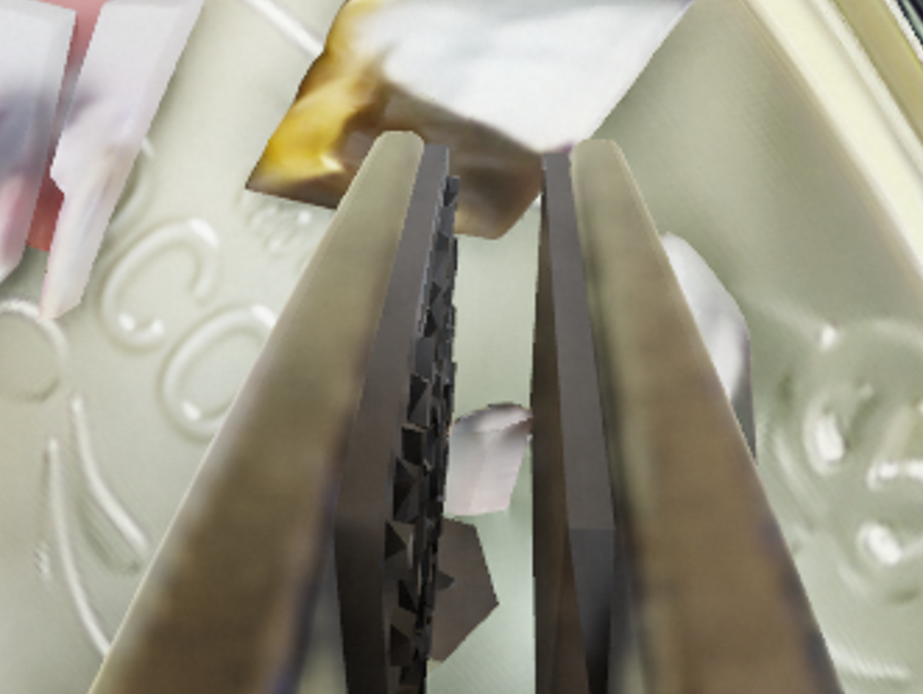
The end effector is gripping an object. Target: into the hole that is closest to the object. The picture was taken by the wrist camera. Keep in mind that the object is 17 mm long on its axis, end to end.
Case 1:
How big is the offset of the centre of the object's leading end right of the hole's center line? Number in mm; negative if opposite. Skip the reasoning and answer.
2.0
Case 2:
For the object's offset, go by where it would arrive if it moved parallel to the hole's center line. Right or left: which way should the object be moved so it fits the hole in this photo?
left
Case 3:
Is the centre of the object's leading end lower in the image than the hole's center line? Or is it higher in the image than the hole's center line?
Higher
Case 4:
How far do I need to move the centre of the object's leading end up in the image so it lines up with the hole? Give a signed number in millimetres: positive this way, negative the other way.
-3.5
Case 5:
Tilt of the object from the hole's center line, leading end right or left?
Right
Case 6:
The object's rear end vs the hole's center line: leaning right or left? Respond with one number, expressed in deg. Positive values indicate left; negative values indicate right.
3
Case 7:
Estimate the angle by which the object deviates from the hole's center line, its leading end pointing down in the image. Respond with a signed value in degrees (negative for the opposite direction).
13
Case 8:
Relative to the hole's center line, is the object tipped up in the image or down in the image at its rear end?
Up
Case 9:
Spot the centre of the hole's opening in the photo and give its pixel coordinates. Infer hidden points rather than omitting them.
(418, 581)
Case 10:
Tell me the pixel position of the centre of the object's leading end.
(467, 510)
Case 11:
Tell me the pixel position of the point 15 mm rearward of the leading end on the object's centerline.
(493, 421)
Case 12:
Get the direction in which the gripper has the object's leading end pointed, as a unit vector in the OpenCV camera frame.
[-0.18, 0.63, 0.76]
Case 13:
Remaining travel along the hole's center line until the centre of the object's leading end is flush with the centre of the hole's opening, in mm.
16.5 mm
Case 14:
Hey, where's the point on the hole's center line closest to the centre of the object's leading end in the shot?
(446, 544)
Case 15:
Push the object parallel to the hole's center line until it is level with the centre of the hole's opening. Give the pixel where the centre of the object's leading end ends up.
(437, 551)
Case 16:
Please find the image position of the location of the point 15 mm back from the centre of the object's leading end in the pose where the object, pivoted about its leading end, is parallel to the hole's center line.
(504, 460)
